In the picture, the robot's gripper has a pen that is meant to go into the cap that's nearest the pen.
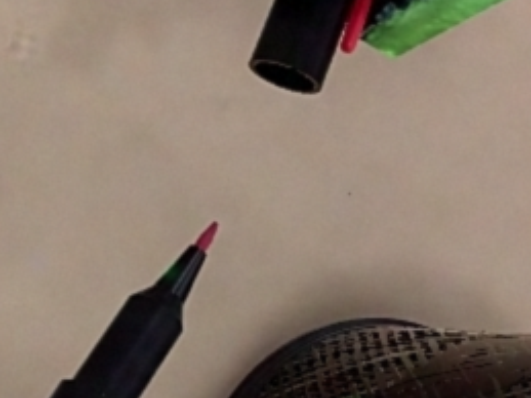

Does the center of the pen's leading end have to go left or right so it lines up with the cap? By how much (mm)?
Right, 1.3 mm
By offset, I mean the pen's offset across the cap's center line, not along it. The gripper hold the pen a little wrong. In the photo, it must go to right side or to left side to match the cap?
Right side
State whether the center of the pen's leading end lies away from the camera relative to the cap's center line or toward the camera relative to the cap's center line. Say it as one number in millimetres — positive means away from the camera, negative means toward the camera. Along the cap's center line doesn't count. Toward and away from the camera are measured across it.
-5.6
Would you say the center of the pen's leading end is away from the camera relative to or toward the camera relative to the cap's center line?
Toward
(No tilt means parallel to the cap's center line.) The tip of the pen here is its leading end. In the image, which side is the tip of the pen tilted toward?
Right
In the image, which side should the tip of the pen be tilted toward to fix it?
Left
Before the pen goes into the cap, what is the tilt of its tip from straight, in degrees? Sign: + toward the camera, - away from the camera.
-13°
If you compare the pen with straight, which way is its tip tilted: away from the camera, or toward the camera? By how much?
Away from the camera, 13 degrees
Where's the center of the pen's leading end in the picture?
(217, 222)
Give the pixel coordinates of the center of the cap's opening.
(284, 76)
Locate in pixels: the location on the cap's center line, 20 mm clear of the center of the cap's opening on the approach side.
(233, 207)
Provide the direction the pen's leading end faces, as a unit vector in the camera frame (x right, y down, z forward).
[0.54, -0.78, 0.32]
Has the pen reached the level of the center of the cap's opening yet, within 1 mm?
No
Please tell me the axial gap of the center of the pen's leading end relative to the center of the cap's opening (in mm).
24.0 mm
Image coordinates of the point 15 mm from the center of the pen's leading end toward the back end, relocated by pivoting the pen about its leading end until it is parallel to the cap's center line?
(176, 325)
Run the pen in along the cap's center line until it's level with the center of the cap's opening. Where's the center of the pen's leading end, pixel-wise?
(280, 61)
